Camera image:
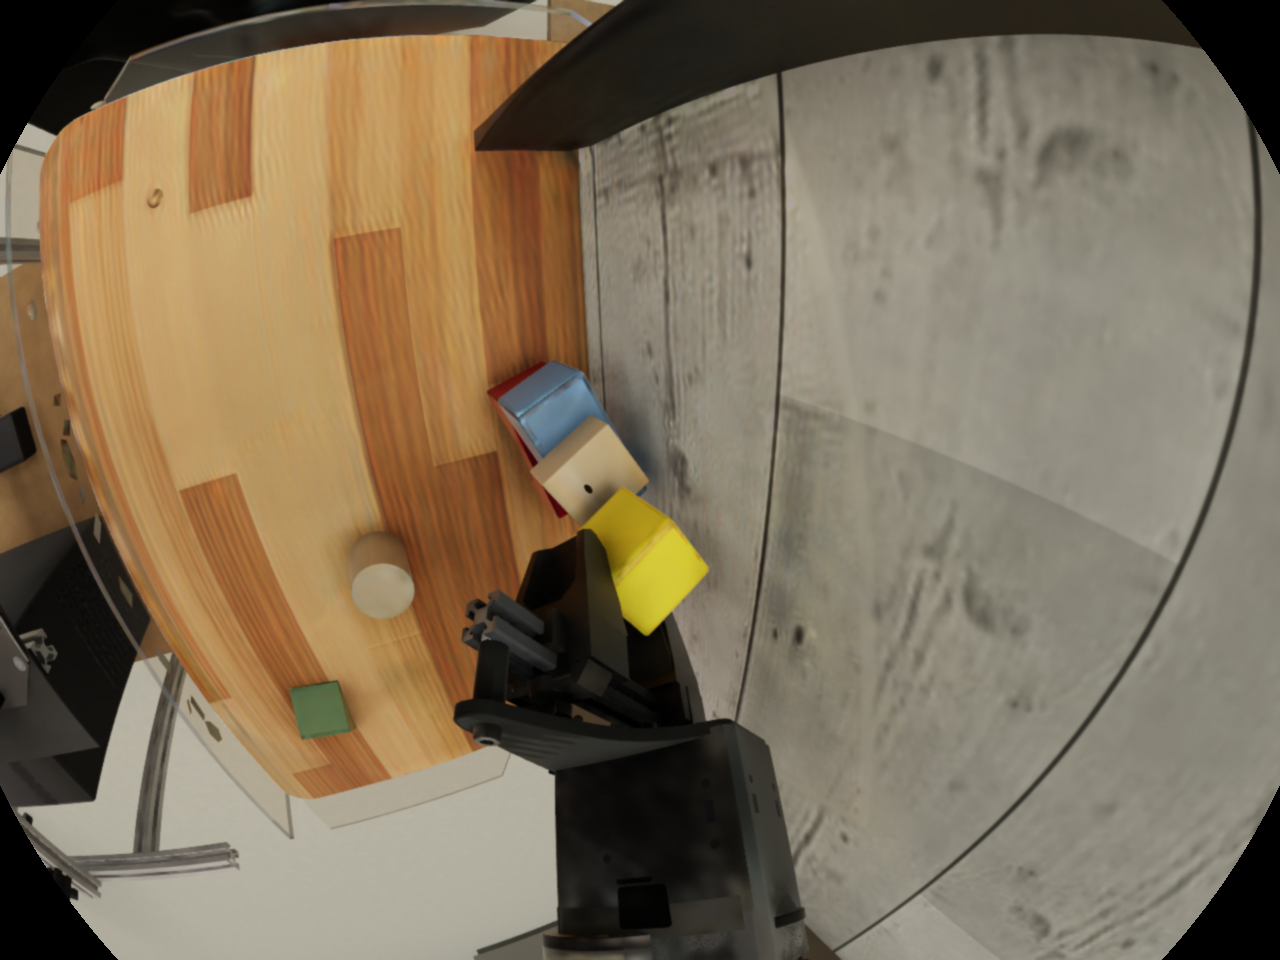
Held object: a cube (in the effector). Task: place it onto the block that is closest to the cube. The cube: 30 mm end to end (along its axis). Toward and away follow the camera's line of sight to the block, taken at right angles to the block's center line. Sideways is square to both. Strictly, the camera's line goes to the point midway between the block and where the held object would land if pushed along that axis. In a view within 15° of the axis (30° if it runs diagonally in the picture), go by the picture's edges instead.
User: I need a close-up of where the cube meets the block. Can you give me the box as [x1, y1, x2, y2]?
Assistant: [390, 310, 740, 660]
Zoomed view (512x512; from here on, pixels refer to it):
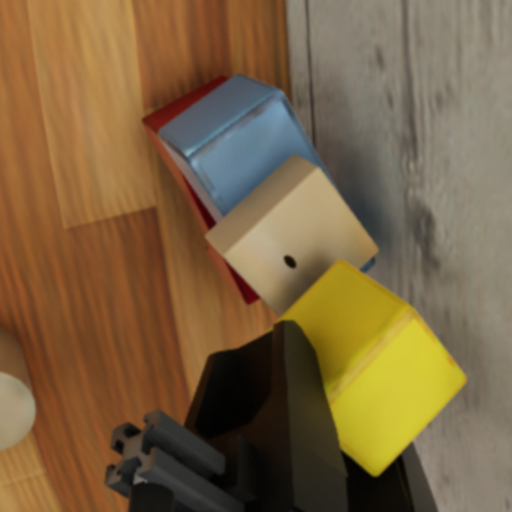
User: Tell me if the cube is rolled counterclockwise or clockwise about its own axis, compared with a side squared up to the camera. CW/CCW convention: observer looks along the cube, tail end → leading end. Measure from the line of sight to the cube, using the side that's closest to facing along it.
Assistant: Clockwise
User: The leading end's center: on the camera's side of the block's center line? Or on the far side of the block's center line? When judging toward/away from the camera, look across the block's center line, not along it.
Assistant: Far side
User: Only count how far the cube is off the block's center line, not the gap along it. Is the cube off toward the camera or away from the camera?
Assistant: away from the camera
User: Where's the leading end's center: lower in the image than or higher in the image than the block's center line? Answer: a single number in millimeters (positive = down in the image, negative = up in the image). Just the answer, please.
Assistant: 12
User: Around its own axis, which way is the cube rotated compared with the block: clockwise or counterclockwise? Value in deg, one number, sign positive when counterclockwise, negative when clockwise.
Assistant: 1
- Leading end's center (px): [324, 337]
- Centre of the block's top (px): [306, 253]
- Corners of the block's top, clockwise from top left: [222, 256], [320, 165], [382, 250], [295, 334]
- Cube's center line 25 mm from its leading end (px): [383, 389]
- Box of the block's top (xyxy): [222, 165, 382, 334]
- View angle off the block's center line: 35°
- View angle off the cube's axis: 40°
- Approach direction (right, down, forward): [-0.52, -0.36, 0.78]
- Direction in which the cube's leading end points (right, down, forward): [-0.53, -0.33, 0.78]
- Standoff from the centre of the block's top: 11 mm
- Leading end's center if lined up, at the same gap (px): [328, 271]
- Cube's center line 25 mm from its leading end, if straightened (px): [382, 392]
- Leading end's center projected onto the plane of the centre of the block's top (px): [304, 317]
